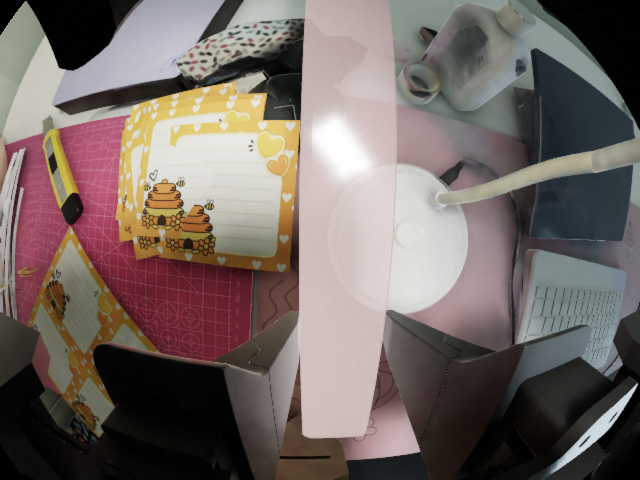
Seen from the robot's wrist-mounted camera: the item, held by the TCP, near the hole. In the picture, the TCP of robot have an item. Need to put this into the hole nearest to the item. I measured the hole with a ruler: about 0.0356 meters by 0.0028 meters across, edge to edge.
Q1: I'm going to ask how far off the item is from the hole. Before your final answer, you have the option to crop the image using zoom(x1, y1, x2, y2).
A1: zoom(180, 180, 480, 480)
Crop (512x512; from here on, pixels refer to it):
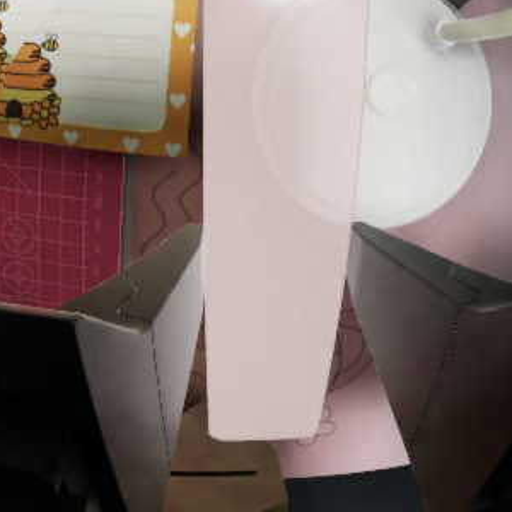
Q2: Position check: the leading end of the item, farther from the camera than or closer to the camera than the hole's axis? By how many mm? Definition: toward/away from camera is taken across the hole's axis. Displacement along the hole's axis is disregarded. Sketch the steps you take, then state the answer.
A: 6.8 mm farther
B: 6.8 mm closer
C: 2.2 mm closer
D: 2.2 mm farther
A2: Leading end at (263, 437), hole at (208, 474)
Gap along the axis ≈ 26.4 mm
Pushed straight in, it lands at (260, 486)
Its miss has a component of 12.6 px closer to the camera
Scale that way ≈ 1.85 px/mm
Offset = 12.6 / 1.85 = 6.8 mm
=> B
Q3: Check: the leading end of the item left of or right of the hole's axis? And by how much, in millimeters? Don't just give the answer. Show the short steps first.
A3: Leading end at (263, 437), hole at (208, 474)
Gap along the axis ≈ 26.4 mm
Pushed straight in, it lands at (260, 486)
Its miss has a component of 52.7 px right
Scale that way ≈ 2.81 px/mm
Offset = 52.7 / 2.81 = 18.8 mm
=> Right, 18.8 mm
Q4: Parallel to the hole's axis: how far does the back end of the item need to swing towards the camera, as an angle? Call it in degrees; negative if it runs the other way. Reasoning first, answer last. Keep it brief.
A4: If it were straight, the item would be seen about 48° from end-on
It's seen about 36° from end-on
Its back end leans 48 - 36 = 12° closer to the camera, so its leading end points farther from the camera
=> -12
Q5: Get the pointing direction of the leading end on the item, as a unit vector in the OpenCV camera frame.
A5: [-0.02, 0.98, 0.19]
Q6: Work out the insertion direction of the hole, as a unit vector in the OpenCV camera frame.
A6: [-0.01, 1.00, -0.01]
